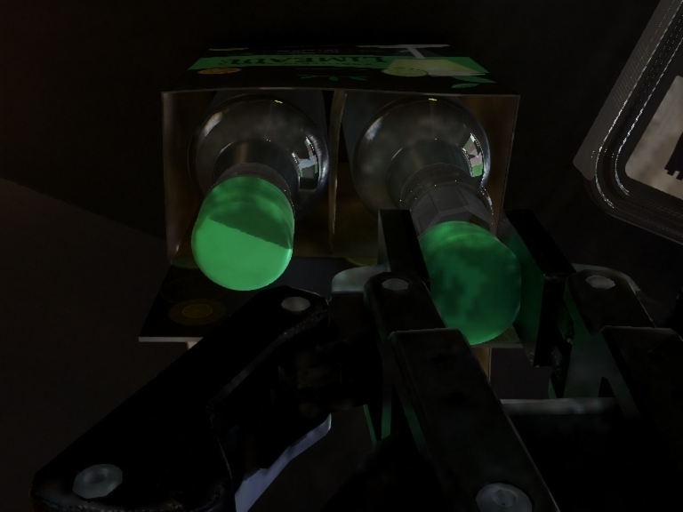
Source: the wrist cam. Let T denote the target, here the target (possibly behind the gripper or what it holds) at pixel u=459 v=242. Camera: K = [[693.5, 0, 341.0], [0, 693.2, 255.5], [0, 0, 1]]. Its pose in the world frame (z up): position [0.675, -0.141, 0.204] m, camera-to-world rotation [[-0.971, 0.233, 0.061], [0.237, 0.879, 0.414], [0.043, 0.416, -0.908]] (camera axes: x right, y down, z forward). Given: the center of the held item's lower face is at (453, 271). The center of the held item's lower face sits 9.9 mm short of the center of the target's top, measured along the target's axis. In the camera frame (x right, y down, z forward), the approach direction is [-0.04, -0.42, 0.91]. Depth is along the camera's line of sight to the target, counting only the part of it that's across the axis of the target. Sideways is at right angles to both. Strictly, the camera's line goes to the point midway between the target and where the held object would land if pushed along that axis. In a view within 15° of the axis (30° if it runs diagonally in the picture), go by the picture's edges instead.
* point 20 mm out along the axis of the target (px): (476, 277)
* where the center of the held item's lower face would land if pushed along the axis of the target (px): (446, 254)
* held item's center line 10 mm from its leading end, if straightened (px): (462, 290)
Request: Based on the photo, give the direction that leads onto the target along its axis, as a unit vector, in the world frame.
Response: [0.00, 0.00, -1.00]
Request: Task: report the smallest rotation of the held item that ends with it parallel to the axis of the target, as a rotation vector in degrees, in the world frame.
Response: [-11, 2, 0]
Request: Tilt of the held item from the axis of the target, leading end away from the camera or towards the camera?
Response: away
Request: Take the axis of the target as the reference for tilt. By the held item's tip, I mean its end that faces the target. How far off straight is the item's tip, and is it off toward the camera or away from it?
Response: 10°, away from the camera
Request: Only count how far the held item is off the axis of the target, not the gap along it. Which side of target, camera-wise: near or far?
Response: Far.
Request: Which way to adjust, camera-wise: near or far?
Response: Near.
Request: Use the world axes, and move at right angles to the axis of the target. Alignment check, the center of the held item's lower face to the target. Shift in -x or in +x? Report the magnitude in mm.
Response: 3.8 mm -x
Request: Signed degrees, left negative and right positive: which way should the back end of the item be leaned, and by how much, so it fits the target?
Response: -5°
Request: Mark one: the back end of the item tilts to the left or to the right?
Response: right
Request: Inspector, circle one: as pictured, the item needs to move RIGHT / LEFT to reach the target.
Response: Right
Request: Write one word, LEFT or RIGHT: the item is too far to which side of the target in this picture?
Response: LEFT
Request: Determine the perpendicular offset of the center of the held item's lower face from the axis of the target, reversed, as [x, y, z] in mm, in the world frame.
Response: [-3.8, -2.4, 0.0]
